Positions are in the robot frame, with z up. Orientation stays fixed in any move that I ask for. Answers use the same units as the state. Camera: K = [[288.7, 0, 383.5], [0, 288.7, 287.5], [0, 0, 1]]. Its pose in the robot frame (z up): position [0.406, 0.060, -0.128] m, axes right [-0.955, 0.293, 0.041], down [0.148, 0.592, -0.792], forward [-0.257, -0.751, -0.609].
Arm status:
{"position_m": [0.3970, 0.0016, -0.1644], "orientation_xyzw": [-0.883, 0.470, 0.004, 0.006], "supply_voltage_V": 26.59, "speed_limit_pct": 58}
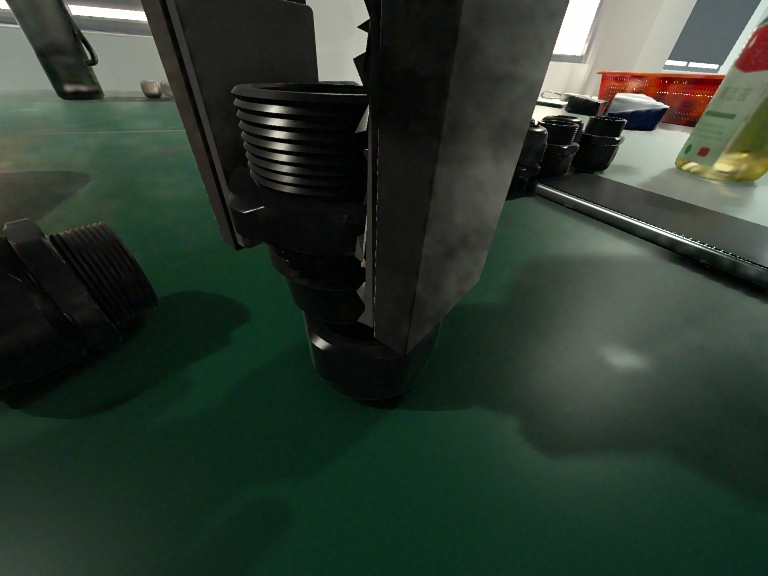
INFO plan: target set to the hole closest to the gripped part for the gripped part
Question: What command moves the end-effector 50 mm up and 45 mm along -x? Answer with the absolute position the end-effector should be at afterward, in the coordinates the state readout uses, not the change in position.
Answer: [0.3520, 0.0016, -0.1144]
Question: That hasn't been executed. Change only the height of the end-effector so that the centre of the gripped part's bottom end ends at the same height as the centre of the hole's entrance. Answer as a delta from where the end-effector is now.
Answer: [0.0000, 0.0000, -0.0037]
